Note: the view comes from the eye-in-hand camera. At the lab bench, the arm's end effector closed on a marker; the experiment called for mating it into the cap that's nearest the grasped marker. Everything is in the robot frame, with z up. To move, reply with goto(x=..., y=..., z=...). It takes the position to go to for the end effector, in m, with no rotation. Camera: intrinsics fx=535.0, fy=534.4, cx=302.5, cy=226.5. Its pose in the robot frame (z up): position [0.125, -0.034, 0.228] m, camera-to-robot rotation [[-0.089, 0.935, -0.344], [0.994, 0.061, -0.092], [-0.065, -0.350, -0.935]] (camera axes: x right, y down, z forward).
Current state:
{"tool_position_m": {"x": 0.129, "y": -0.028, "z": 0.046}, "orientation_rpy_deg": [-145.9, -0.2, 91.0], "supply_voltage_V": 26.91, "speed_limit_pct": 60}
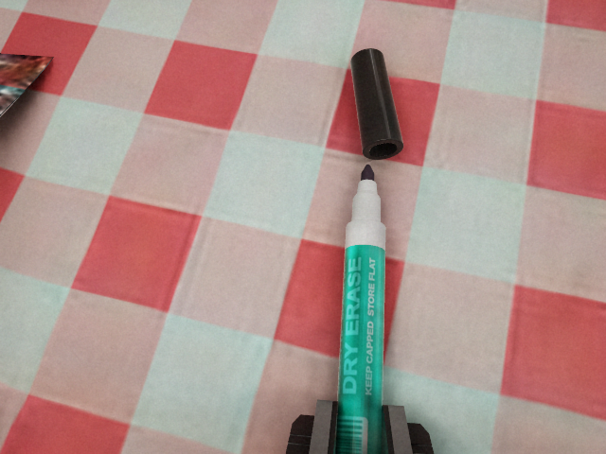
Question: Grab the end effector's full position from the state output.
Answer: {"x": 0.129, "y": -0.028, "z": 0.046}

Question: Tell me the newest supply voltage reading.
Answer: 26.91 V

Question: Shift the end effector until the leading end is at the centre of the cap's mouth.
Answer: goto(x=0.122, y=-0.022, z=0.046)
